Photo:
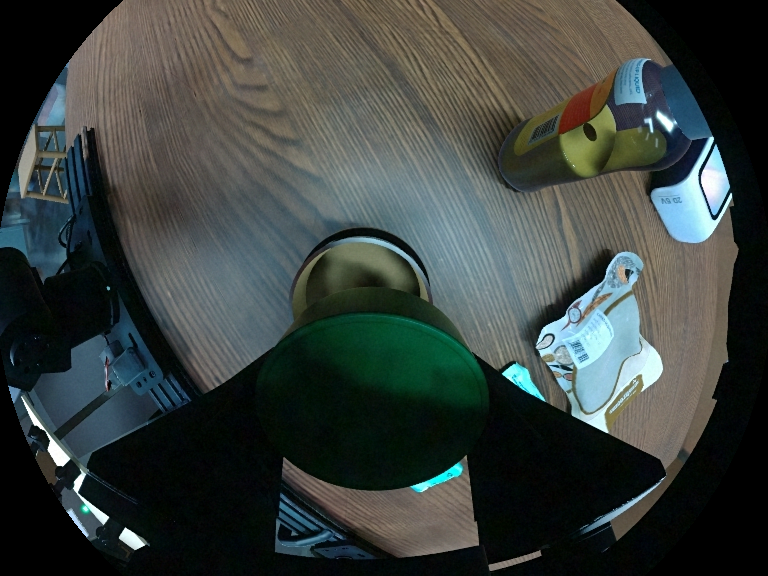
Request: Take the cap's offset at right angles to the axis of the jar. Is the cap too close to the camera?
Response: No.
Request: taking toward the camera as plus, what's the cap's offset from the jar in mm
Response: -18 mm
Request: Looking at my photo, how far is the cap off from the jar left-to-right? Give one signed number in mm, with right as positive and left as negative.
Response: +7 mm
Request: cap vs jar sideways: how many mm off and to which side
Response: 7 mm, right
